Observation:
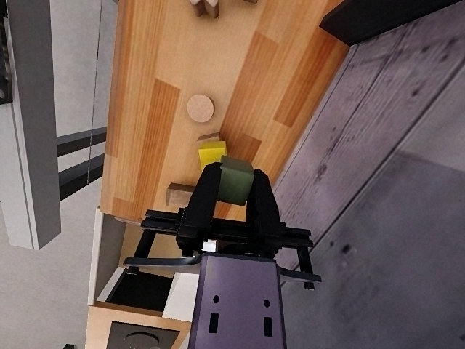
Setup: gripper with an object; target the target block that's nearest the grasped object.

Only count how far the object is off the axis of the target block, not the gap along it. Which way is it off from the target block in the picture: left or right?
Right
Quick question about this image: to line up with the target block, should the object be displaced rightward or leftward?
It should be displaced leftward.
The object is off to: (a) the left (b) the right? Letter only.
b
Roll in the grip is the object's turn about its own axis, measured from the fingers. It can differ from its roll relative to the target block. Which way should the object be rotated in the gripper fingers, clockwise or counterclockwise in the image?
Counterclockwise
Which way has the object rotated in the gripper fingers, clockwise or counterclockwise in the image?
Clockwise
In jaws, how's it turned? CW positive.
+5.7°
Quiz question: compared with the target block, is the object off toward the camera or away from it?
Toward it
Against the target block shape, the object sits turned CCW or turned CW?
CW
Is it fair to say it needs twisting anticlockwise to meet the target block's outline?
Yes
